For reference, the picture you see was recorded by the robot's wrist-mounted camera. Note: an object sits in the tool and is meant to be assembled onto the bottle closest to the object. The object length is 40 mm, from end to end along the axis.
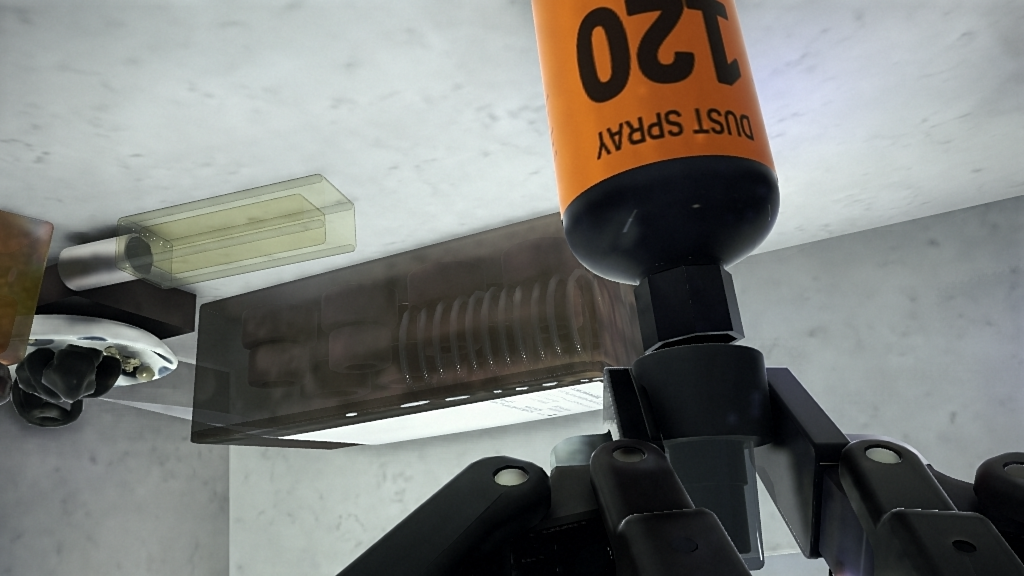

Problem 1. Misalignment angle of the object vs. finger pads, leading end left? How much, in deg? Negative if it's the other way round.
1
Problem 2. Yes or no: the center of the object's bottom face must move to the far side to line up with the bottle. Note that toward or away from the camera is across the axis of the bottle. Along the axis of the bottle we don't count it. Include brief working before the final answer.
Leading end at x=696, y=359, bottle at x=693, y=345
Gap along the axis ≈ 4.1 mm
Pushed straight on, it lands at x=692, y=340
Its miss has a component of 4.9 px to the near side
Scale that way ≈ 1.06 px/mm
Offset = 4.9 / 1.06 = 4.6 mm
Final answer: yes
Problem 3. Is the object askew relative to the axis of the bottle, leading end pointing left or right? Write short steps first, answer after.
Leading end at x=696, y=359
20 mm back along its center line: x=707, y=460
If it were straight, that would be at x=715, y=459
The difference has a component of 8.4 px left
At about 5.28 px/mm, that's 8.4 / 5.28 = 1.6 mm
Its tail end leans asin(1.6 / 20) = 5° that way, so its leading end points right
Final answer: right
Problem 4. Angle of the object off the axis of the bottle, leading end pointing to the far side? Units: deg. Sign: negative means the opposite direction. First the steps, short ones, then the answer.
If it were straight, the object would be seen about 79° from end-on
It's seen about 76° from end-on
Its tail end leans 79 - 76 = 3° to the near side, so its leading end points to the far side
Final answer: 3
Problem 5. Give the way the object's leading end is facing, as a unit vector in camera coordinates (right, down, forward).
[-0.02, -0.94, 0.34]
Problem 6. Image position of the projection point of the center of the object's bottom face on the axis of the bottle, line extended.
x=697, y=364
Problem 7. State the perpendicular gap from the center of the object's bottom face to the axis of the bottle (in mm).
4.6 mm
